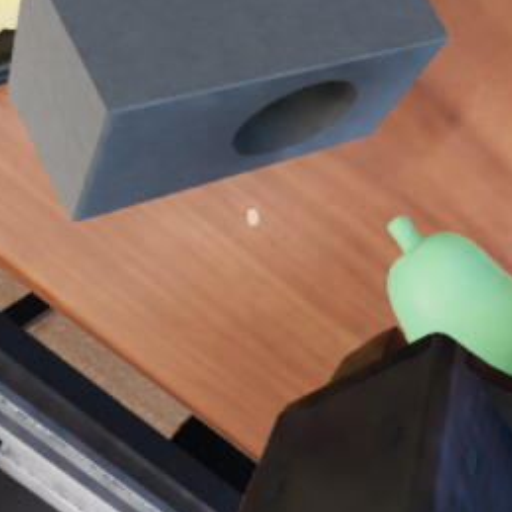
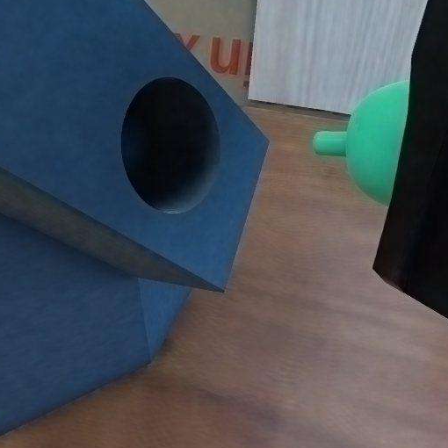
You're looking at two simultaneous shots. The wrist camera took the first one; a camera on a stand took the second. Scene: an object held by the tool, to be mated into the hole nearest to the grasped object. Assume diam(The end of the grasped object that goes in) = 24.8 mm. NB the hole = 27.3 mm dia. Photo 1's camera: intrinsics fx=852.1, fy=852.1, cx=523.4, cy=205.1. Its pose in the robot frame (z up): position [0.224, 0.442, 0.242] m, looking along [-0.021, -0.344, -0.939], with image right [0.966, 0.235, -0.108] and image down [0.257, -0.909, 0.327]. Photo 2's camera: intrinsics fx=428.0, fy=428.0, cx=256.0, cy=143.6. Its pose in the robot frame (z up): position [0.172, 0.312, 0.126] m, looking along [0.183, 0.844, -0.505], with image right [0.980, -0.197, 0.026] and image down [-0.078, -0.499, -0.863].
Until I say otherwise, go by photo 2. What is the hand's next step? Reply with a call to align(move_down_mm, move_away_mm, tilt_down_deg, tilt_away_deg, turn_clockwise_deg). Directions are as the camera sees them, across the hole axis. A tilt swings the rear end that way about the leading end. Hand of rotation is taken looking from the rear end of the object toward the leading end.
align(-1.6, -7.3, -5, -6, 0)
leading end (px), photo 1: (394, 219)
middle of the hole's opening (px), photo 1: (296, 119)
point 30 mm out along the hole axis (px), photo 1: (367, 248)
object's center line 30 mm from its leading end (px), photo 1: (482, 342)
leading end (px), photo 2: (315, 143)
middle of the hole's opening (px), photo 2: (177, 144)
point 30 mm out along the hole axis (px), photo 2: (309, 134)
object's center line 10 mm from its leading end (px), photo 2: (371, 145)
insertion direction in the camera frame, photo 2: [-0.82, 0.06, 0.57]
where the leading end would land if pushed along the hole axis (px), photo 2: (201, 150)
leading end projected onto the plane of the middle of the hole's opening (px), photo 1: (330, 104)
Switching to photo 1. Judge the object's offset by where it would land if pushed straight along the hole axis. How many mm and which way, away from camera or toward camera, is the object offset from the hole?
1 mm away from the camera.
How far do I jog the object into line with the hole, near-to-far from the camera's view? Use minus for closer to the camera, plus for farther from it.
-1 mm
